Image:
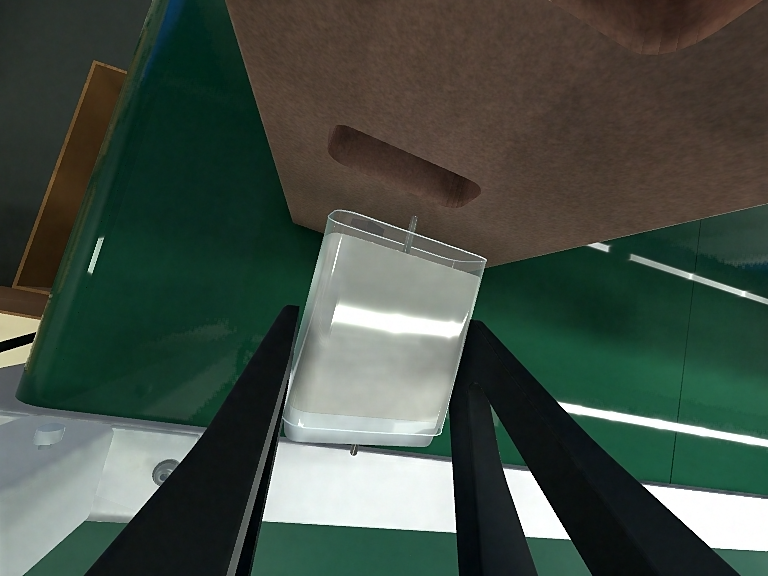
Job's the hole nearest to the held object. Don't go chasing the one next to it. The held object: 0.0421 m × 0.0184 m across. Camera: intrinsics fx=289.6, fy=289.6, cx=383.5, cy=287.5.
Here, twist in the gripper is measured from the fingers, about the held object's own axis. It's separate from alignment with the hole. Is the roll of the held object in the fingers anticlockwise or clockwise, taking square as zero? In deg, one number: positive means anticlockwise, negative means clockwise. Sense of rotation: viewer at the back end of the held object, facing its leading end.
-7
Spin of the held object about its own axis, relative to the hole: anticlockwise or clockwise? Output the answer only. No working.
clockwise
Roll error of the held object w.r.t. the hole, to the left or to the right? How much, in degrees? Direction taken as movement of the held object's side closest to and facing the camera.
9° right
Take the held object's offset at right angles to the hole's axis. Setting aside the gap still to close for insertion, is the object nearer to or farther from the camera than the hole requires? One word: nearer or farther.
nearer
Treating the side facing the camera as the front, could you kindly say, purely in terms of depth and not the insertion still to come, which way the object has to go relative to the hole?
Toward the back
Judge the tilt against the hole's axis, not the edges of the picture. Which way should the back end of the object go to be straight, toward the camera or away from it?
Toward the camera, by 7°.
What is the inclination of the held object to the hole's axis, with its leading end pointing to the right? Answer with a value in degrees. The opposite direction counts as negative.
-2
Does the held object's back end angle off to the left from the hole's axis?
no
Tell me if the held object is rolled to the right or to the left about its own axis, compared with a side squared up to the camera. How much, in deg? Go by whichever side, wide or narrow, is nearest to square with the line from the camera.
23° right
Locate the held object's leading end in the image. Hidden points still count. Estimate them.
(415, 216)
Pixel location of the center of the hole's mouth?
(403, 172)
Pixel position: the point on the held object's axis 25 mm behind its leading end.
(390, 309)
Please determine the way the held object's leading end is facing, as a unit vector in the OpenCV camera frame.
[0.25, -0.97, 0.00]
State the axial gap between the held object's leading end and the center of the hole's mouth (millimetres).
12.3
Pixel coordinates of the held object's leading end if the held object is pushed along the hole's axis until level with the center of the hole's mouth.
(428, 173)
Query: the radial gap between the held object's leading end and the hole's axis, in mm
7.3
